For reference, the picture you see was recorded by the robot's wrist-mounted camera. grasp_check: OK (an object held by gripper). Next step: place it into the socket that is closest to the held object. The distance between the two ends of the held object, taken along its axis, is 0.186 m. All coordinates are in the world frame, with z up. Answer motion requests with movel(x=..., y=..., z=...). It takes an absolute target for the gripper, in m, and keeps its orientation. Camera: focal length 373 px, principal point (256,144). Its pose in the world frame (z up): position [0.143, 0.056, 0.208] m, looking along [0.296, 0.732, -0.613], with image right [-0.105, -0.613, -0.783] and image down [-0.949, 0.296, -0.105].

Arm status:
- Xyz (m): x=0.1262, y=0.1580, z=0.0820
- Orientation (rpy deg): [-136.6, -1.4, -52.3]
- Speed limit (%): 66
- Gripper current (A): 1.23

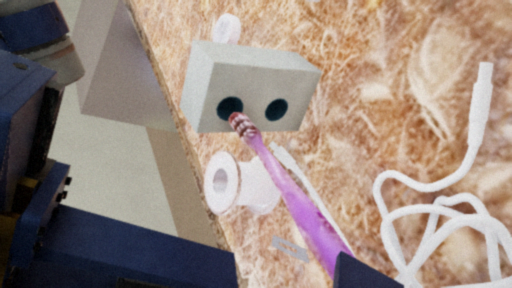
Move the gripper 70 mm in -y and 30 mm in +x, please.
movel(x=0.1562, y=0.0880, z=0.0820)
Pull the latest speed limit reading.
66%
